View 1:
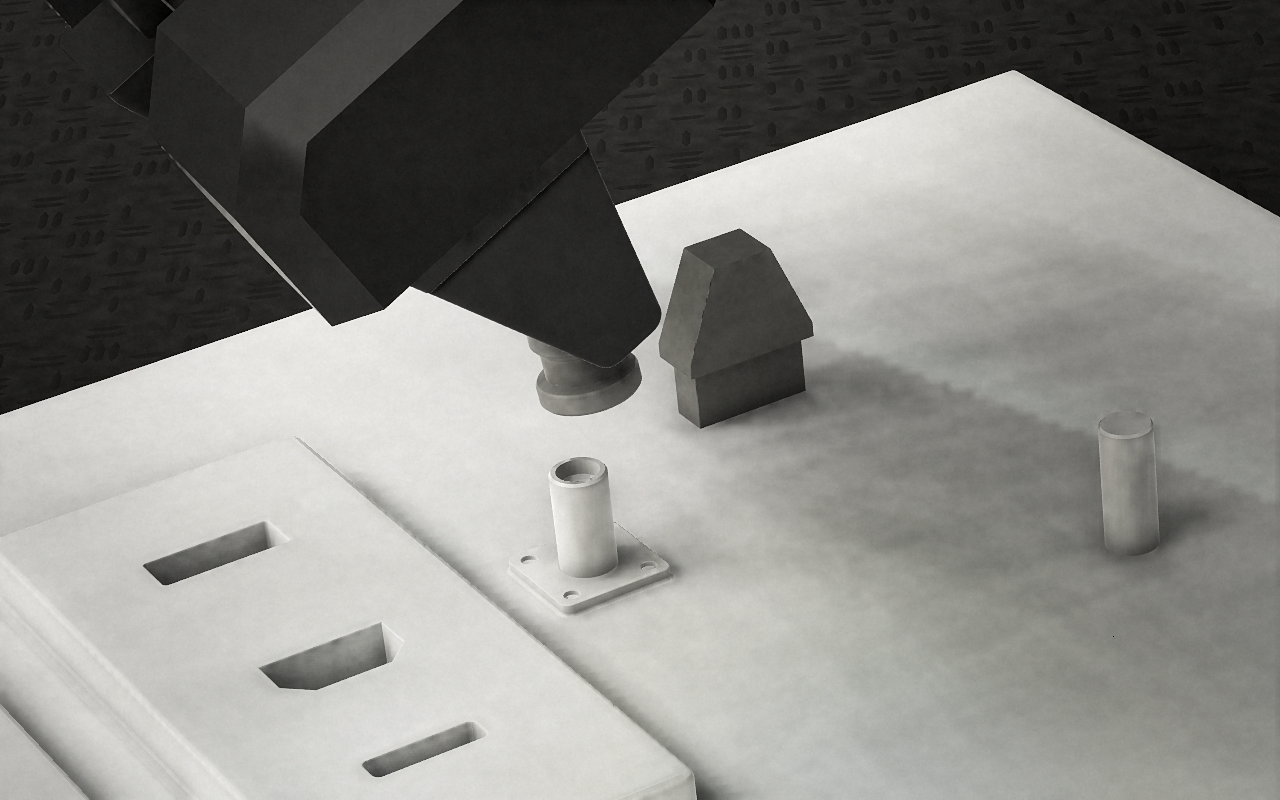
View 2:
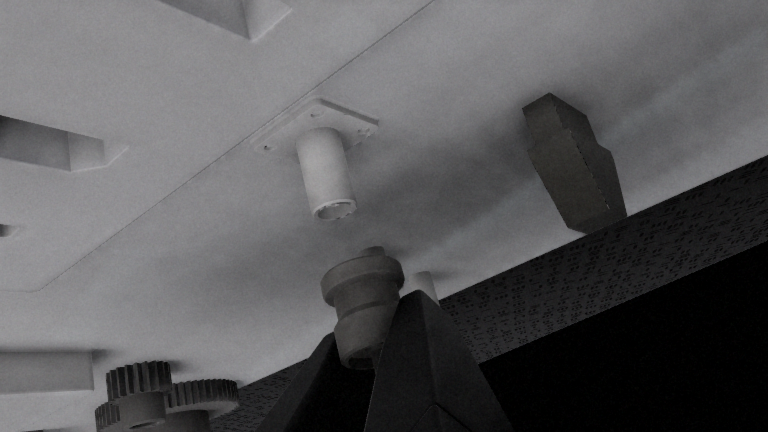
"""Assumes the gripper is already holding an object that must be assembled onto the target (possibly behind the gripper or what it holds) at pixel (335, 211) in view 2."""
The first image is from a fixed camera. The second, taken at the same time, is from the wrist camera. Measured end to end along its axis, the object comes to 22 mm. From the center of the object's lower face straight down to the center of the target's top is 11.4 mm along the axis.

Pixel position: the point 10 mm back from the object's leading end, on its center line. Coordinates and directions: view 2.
(373, 326)
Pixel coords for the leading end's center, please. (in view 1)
(591, 391)
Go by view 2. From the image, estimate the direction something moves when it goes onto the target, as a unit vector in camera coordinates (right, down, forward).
[-0.24, -0.90, 0.36]
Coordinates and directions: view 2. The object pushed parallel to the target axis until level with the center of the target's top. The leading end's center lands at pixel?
(346, 215)
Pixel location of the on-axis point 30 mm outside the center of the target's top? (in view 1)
(554, 278)
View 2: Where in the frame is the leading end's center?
(360, 274)
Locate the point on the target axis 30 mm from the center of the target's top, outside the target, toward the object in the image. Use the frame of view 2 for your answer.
(375, 378)
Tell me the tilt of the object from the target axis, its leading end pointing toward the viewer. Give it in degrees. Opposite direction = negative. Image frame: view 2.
-8
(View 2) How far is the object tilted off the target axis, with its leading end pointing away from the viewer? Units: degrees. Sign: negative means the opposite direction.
8
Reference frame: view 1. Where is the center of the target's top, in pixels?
(577, 470)
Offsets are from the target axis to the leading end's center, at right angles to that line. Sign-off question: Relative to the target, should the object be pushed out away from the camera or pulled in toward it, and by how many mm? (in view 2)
In toward the camera, 3 mm
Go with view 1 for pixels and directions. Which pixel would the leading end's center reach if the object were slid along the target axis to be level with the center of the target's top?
(600, 463)
